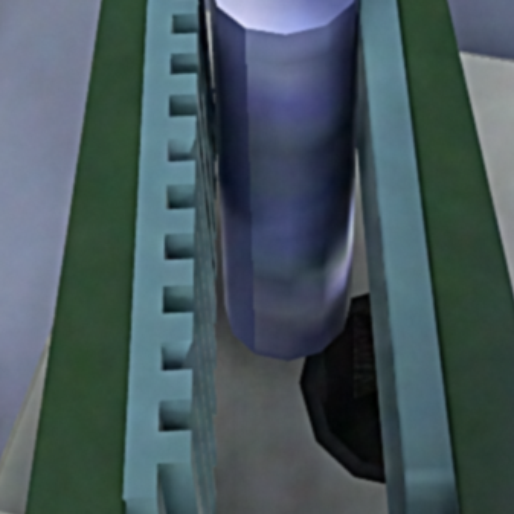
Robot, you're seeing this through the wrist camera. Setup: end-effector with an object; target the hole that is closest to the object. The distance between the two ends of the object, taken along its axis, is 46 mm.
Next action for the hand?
Swing the object's back end 4 degrees closer to the camera, pivoting on its leading end. Move the object 10.9 mm right. Then slide it straight in.

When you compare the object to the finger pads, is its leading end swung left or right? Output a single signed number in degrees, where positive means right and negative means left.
-1
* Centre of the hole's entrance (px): x=398, y=381
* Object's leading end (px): x=288, y=308
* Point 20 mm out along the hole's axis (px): x=402, y=270
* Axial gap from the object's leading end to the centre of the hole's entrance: 14.4 mm
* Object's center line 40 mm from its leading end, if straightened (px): x=274, y=32
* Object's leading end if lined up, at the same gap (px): x=401, y=304
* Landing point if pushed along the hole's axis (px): x=291, y=385
